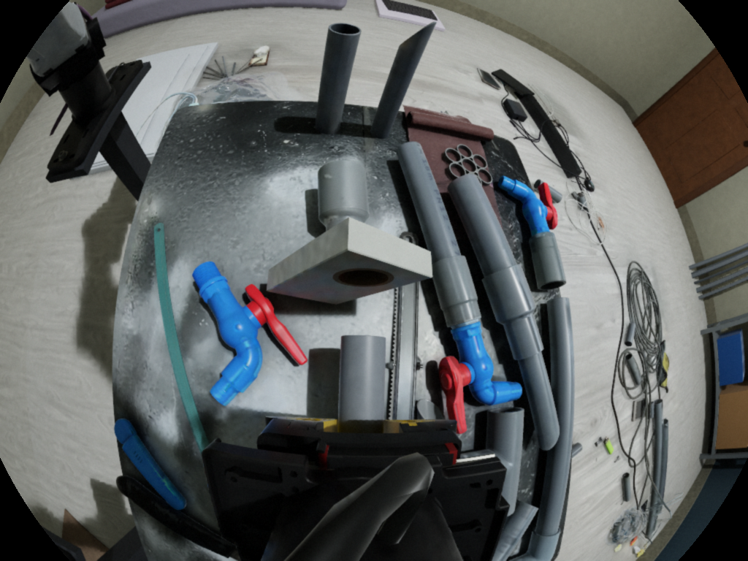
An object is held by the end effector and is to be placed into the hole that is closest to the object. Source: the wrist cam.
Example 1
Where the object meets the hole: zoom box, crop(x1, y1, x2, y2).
crop(220, 200, 470, 450)
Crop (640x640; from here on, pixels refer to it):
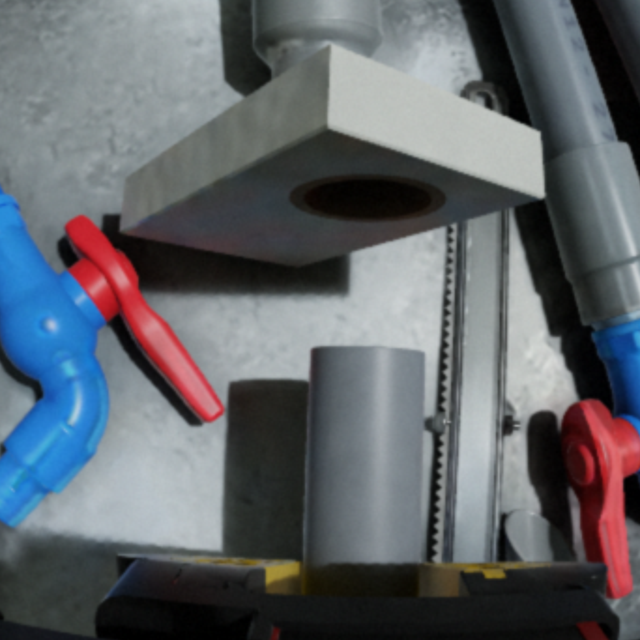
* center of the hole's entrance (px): (367, 200)
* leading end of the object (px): (368, 350)
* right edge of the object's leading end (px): (425, 352)
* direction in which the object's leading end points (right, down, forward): [0.03, -0.96, 0.28]

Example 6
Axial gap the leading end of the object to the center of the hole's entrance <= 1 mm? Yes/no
no
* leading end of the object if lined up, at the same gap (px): (366, 340)
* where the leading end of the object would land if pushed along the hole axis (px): (369, 227)

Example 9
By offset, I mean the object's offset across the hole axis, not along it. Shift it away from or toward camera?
Toward

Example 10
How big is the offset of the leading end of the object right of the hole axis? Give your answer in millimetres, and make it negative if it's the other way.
0
